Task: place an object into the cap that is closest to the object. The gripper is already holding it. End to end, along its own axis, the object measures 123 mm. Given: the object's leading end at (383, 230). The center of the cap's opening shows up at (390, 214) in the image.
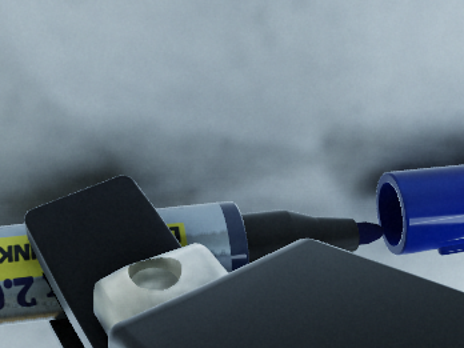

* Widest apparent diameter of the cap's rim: 64 px
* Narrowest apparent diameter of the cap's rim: 23 px
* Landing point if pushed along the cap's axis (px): (395, 229)

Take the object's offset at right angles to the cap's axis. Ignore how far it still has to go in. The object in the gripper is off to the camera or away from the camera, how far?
To the camera, 1.9 mm.

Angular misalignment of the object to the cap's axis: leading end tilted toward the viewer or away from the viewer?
Away

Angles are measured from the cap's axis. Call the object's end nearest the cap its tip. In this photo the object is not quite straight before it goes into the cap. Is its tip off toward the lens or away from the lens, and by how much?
Away from the lens, 5°
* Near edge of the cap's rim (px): (402, 212)
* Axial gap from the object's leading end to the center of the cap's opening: 2.7 mm

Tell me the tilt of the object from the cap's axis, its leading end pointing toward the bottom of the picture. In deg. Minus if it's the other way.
1
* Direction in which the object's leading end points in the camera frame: [0.95, -0.11, 0.29]
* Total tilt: 5°
